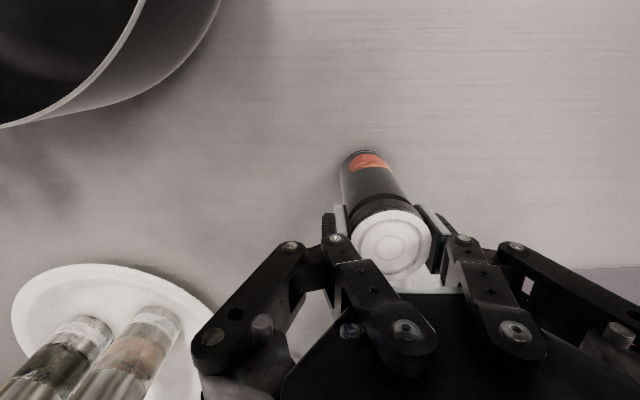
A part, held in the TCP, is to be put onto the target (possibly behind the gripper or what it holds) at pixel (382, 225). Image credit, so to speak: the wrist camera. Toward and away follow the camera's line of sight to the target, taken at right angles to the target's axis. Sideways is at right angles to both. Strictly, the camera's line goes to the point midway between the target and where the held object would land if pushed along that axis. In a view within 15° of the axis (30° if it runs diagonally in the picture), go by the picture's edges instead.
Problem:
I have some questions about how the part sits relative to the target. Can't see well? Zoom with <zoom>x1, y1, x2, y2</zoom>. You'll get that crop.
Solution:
<zoom>320, 160, 450, 290</zoom>
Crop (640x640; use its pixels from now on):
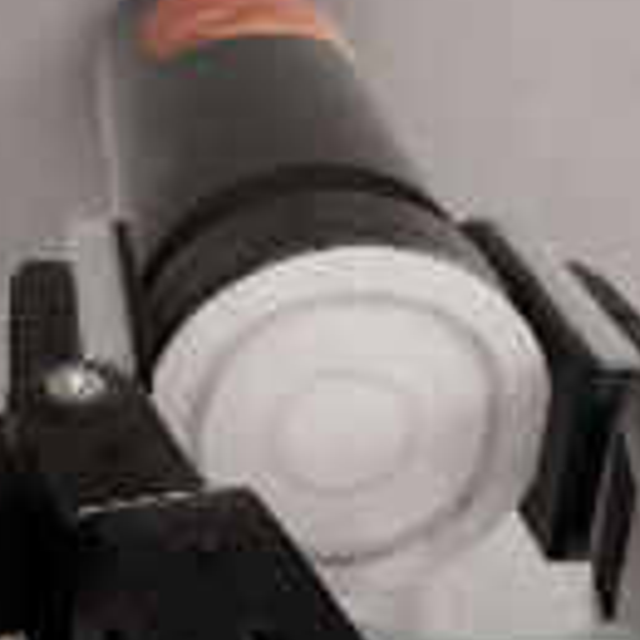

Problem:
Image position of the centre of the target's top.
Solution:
(306, 324)

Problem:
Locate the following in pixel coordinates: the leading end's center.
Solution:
(316, 364)

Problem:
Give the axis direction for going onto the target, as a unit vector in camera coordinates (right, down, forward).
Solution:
[0.01, -0.43, 0.91]

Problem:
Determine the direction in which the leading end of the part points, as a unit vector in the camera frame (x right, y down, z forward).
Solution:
[0.00, -0.43, 0.91]

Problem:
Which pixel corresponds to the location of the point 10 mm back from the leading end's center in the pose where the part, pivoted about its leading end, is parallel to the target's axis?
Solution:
(335, 418)

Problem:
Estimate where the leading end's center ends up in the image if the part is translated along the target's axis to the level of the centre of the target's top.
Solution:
(294, 299)

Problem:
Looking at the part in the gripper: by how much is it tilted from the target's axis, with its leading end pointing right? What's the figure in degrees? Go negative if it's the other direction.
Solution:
-1

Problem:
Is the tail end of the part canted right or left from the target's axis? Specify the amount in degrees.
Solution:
Right, 1°

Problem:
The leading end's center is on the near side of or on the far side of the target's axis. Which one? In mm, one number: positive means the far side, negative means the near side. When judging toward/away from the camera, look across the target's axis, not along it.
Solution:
-3.6

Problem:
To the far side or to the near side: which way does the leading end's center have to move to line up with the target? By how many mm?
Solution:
Far side, 3.6 mm
